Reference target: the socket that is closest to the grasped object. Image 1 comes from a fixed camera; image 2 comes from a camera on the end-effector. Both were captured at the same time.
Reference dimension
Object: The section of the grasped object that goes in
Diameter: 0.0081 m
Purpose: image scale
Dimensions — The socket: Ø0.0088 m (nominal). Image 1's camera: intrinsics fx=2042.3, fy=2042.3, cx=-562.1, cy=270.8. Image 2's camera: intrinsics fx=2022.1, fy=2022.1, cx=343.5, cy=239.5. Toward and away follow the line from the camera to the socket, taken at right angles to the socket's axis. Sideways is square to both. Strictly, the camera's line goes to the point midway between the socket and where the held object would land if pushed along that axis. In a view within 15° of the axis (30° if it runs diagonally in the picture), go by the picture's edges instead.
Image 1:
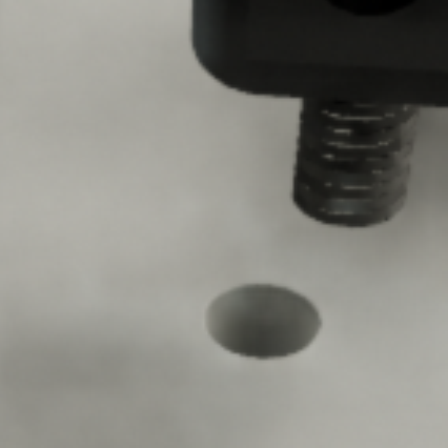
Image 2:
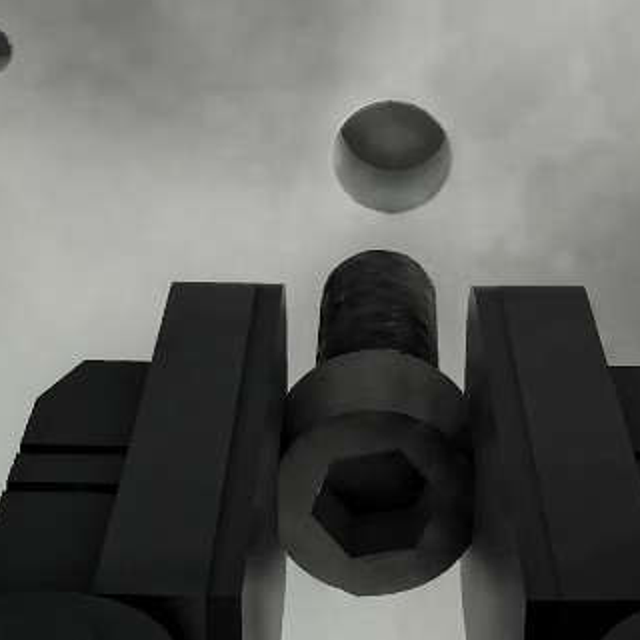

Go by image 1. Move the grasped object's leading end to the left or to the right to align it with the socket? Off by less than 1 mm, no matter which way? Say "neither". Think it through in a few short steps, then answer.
Leading end at (348, 199), socket at (261, 319)
Gap along the axis ≈ 14.2 mm
Pushed straight in, it lands at (335, 330)
Its miss has a component of 74.0 px to the right
Scale that way ≈ 12.99 px/mm
Offset = 74.0 / 12.99 = 5.7 mm
Answer: left

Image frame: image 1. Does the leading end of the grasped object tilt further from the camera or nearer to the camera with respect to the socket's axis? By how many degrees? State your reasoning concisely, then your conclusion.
If it were straight, the grasped object would be seen about 50° from end-on
It's seen about 52° from end-on
Its tail end leans 52 - 50 = 2° further from the camera, so its leading end points nearer to the camera
Answer: nearer, 2°

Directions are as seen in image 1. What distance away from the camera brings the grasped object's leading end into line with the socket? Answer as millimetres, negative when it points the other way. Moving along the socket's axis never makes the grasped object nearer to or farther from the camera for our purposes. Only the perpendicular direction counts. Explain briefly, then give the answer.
Image 1: leading end at (348, 199), socket at (261, 319)
Image 2: leading end at (378, 300), socket at (391, 157)
Let g be the gap along the axis, d the offset away from image 1's camera, and s the offset to the right in image 1
s ≈ 5.7 mm
In image 1 it looks 9.9 mm out along the axis: 0.73 g + 0.68 d - 0.01 s = 9.9
In image 2 it looks -0.1 mm across the axis (right is positive): 1.0 d + 0.09 s = -0.1
Solving: g = 14.2 mm, d = -0.6 mm
Answer: 0.6
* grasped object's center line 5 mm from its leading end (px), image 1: (354, 148)
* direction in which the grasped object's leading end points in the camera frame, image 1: [0.18, 0.76, 0.63]
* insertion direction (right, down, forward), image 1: [0.21, 0.74, 0.64]
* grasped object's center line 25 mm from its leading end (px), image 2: (375, 477)
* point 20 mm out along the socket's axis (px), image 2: (383, 258)
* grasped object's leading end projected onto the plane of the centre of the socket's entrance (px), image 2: (384, 226)

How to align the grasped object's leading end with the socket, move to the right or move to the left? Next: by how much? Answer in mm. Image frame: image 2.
right, 0.1 mm
